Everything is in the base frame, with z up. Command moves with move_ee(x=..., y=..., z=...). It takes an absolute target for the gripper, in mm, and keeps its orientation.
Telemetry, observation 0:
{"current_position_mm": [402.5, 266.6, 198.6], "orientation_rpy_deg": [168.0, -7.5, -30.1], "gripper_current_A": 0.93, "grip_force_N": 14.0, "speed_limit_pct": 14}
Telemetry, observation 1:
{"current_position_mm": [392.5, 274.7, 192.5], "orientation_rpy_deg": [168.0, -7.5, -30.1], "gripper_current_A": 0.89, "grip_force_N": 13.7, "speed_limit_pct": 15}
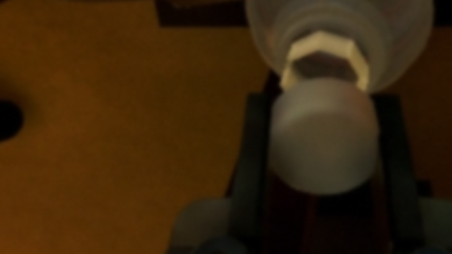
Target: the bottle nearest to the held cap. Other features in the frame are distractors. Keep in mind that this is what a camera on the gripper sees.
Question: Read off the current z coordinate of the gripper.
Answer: 192.5
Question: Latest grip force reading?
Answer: 13.7 N
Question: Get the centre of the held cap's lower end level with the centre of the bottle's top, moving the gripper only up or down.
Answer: move_ee(x=392.5, y=274.7, z=187.9)
